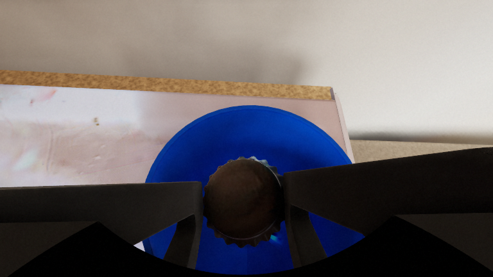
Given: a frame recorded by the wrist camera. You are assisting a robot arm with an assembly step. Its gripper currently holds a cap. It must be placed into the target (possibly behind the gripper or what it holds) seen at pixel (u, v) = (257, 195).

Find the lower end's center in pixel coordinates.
(244, 198)
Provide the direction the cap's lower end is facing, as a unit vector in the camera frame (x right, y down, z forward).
[0.20, 0.40, 0.90]
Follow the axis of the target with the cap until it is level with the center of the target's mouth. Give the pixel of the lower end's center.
(242, 206)
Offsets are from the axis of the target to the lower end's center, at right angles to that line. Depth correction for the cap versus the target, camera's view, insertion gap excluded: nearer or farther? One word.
farther
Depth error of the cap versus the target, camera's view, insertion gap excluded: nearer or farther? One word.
nearer
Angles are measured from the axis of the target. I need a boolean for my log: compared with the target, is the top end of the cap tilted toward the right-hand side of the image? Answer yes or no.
no
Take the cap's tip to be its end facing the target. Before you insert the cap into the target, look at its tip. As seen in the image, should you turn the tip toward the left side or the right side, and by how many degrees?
The left side, 13.1 degrees
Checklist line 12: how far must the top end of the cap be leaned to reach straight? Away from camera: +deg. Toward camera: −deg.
10.5°
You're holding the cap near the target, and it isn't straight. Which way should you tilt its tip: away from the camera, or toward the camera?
toward
